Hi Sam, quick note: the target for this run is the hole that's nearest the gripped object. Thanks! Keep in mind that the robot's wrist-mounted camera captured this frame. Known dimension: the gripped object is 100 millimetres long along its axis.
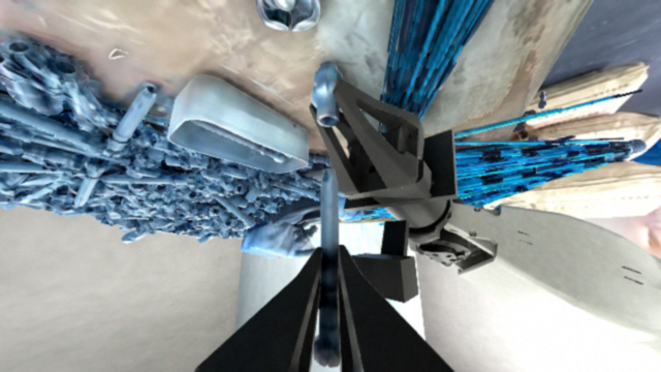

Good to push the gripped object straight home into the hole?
Yes. It's lined up and straight, so slide it straight in.

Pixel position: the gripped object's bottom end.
[329, 169]

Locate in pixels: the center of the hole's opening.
[328, 121]

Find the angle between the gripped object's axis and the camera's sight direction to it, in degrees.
73°

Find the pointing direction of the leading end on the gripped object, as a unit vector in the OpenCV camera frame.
[-0.01, -0.98, 0.22]

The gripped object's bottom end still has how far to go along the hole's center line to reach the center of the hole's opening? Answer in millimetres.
34.3 mm

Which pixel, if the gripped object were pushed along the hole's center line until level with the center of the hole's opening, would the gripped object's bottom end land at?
[328, 120]
